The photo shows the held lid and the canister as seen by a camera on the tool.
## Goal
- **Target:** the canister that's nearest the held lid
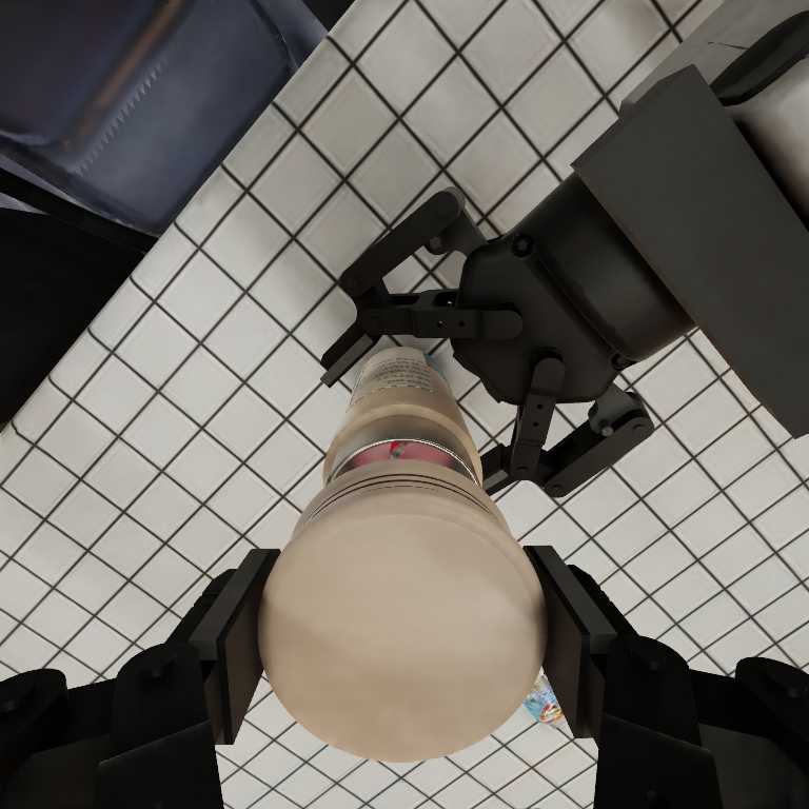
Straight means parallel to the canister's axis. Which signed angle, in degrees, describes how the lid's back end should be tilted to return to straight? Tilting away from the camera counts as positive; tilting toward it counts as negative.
+8°
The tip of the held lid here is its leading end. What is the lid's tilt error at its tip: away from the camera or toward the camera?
The tip is off by 8° away from the camera.
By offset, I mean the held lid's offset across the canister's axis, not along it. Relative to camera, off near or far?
Far
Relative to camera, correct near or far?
Near
